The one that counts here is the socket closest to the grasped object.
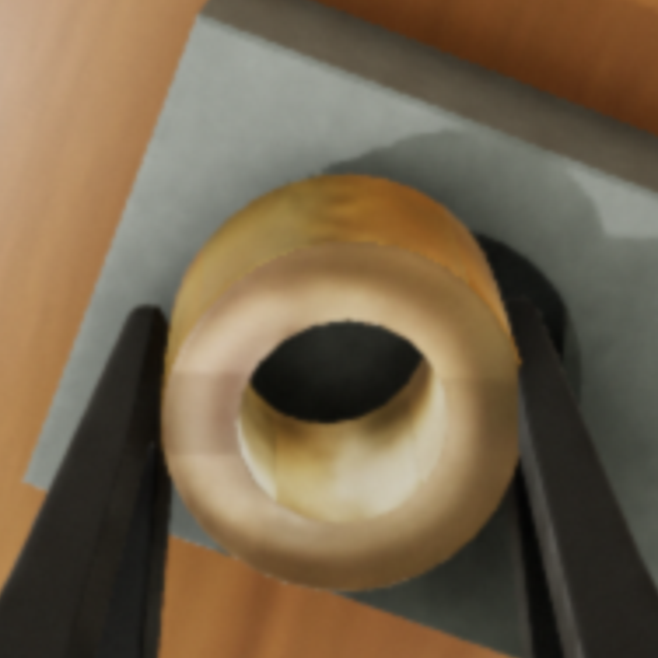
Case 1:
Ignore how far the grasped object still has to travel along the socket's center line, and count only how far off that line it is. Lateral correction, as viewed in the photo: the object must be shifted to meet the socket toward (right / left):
Right
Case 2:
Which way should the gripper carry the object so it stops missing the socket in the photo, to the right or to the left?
It should carry it to the right.
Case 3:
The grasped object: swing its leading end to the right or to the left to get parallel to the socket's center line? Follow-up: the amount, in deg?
1 deg right
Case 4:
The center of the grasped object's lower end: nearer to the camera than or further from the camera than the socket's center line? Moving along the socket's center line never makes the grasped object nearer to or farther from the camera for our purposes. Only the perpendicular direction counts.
nearer
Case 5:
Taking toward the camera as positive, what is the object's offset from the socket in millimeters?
8.6 mm
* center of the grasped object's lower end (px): [331, 336]
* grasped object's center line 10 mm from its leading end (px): [329, 384]
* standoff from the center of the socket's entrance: 0.9 mm
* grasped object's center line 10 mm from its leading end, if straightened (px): [328, 383]
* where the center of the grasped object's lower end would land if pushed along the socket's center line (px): [331, 333]
